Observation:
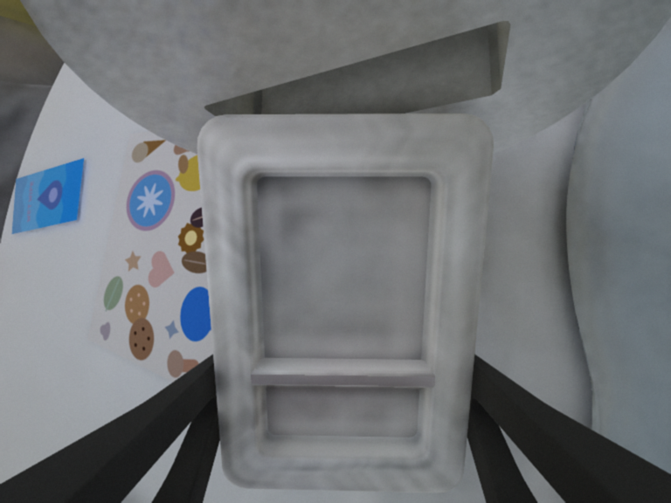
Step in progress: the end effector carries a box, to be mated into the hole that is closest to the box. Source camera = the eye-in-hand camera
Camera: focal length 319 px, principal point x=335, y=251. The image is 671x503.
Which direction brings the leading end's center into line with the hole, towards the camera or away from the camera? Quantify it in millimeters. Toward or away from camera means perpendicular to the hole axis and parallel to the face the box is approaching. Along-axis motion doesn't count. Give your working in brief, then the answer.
Leading end at x=343, y=122, hole at x=345, y=100
Gap along the axis ≈ 4.9 mm
Pushed straight in, it lands at x=343, y=106
Its miss has a component of 5.7 px away from the camera
Scale that way ≈ 2.08 px/mm
Offset = 5.7 / 2.08 = 2.7 mm
Answer: towards, 2.7 mm
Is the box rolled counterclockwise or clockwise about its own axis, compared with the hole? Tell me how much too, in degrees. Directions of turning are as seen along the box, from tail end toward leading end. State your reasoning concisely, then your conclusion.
Across its leading end, its midline runs from x=222, y=122 to x=467, y=121
Matched to the hole, that would run from x=244, y=130 to x=477, y=110
So it's rolled about 21° clockwise
Answer: clockwise, 21 degrees
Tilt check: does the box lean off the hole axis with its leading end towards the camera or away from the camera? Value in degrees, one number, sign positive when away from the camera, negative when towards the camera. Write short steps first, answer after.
If it were straight, the box would be seen about 61° from end-on
It's seen about 79° from end-on
Its tail end leans 79 - 61 = 18° away from the camera, so its leading end points towards the camera
Answer: -18
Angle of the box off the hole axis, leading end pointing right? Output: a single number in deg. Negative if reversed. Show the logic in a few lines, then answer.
Leading end at x=343, y=122
50 mm back along its center line: x=342, y=290
If it were straight, that would be at x=343, y=299
The difference has a component of 0.6 px left
At about 3.45 px/mm, that's 0.6 / 3.45 = 0.2 mm
Its tail end leans asin(0.2 / 50) = 0° that way
Answer: 0
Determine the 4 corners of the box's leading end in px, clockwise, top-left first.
x=205, y=113, x=485, y=112, x=453, y=129, x=235, y=129
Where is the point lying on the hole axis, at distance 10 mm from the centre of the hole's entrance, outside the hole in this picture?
x=344, y=134
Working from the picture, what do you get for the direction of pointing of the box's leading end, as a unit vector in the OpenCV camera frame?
[0.00, -0.98, -0.19]
